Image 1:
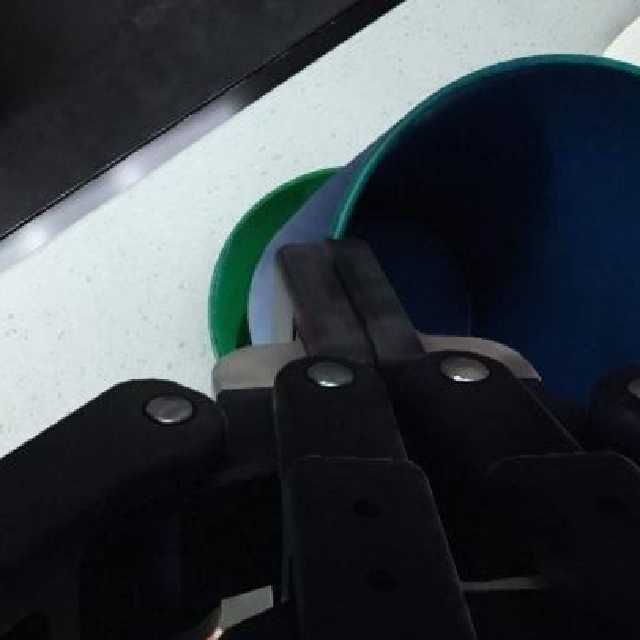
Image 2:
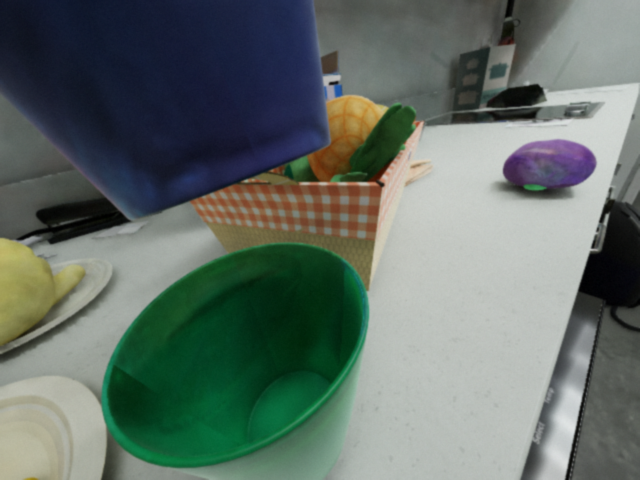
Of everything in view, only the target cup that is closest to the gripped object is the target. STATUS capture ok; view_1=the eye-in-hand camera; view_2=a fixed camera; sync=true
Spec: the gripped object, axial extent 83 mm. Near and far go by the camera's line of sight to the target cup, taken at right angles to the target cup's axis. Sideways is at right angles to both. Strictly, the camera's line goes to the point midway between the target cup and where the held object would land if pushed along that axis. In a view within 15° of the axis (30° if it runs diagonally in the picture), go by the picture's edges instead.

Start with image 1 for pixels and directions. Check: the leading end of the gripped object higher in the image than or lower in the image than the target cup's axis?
lower
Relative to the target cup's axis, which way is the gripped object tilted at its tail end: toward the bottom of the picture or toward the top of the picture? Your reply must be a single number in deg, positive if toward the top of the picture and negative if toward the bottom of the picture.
-9
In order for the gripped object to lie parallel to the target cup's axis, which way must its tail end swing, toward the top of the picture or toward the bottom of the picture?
up
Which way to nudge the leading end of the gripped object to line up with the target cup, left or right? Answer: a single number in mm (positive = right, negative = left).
9.3
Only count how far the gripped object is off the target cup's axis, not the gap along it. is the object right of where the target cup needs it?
no
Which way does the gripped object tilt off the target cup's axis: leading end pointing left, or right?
left
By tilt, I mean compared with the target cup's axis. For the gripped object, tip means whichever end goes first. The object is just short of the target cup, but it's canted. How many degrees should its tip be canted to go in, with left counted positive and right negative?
-10°
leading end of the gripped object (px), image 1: [361, 312]
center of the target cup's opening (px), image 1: [364, 315]
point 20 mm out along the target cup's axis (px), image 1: [382, 303]
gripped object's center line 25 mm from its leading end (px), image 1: [410, 314]
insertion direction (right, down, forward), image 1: [0.04, 0.24, 0.97]
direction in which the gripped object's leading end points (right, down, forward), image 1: [-0.13, 0.08, 0.99]
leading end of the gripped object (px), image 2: [239, 179]
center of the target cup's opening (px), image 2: [246, 305]
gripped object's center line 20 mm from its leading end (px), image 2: [200, 96]
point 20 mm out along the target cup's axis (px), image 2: [225, 255]
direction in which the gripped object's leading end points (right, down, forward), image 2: [0.33, 0.87, 0.36]
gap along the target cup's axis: 39.3 mm
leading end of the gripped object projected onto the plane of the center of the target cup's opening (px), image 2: [275, 289]
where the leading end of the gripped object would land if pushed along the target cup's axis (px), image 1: [328, 335]
